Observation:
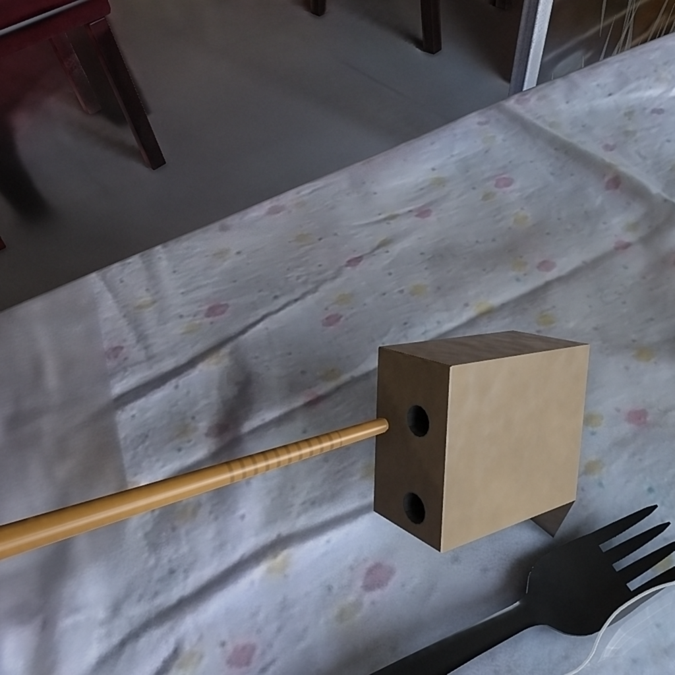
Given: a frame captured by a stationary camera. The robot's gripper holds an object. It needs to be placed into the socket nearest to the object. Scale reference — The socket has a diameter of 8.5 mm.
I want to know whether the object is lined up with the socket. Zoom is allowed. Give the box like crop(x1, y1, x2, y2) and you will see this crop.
crop(280, 280, 510, 510)
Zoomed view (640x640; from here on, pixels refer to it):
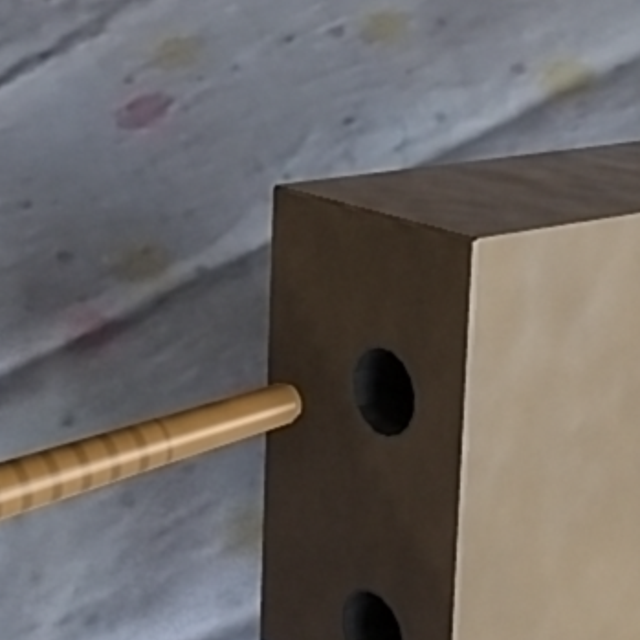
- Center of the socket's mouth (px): [383, 392]

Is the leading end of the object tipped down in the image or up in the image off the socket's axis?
Up

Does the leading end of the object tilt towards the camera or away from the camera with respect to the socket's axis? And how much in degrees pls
6 degrees towards

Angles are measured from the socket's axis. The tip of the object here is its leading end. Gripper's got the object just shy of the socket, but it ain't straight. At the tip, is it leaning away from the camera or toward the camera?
Toward
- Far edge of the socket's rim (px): [355, 398]

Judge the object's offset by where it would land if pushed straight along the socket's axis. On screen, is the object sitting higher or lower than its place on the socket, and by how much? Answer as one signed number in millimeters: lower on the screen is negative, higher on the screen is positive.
+1.1 mm

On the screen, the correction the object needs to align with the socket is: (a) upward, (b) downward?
(b) downward
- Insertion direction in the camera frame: [0.82, -0.09, 0.57]
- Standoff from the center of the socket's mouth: 14.3 mm

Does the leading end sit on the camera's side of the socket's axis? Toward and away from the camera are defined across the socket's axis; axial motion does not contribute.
Yes

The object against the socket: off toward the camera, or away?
toward the camera
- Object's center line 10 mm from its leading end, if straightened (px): [206, 418]
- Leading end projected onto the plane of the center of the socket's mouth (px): [415, 373]
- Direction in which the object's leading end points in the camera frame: [0.86, -0.18, 0.48]
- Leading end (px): [296, 398]
